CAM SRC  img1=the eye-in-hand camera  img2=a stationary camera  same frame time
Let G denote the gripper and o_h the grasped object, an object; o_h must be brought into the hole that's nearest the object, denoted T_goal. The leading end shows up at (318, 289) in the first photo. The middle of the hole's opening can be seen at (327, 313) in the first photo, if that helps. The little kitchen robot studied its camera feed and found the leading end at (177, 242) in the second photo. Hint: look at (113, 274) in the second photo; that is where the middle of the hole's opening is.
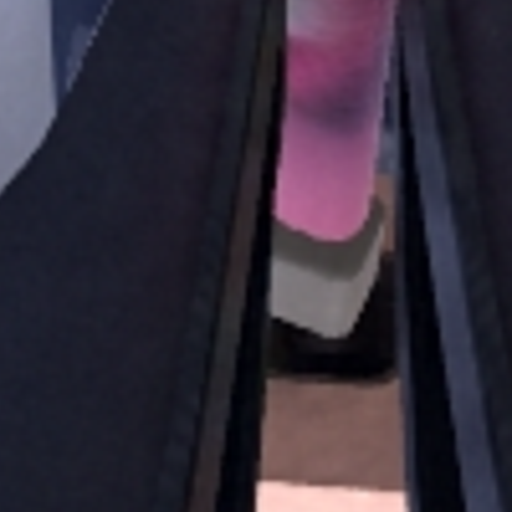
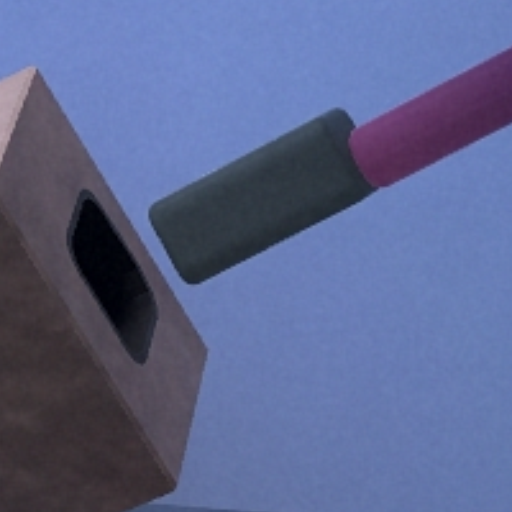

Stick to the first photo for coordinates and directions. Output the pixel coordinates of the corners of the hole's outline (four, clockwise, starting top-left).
(262, 247), (406, 257), (395, 380), (244, 368)

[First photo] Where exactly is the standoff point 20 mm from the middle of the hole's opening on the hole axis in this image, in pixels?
(319, 246)

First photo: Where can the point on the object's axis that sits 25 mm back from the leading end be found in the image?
(321, 214)

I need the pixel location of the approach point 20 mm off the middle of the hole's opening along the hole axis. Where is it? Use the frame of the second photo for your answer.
(275, 202)

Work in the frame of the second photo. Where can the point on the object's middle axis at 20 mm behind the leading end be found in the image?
(333, 161)

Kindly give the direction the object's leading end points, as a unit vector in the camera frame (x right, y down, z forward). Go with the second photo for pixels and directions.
[-0.76, 0.44, 0.47]

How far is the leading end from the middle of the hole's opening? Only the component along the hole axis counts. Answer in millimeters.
8.1 mm

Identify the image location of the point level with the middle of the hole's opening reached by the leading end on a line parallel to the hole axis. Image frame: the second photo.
(113, 271)

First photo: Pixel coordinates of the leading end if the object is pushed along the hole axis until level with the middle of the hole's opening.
(321, 314)

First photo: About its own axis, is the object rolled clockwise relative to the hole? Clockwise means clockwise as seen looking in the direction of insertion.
Yes

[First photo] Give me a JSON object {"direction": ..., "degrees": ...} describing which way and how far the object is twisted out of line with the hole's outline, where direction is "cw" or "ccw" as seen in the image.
{"direction": "cw", "degrees": 18}

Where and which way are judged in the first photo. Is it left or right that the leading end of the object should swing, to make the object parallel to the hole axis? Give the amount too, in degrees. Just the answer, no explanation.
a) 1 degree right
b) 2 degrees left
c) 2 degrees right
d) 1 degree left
c

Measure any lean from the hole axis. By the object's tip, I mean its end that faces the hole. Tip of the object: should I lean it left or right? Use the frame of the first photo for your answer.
Right.
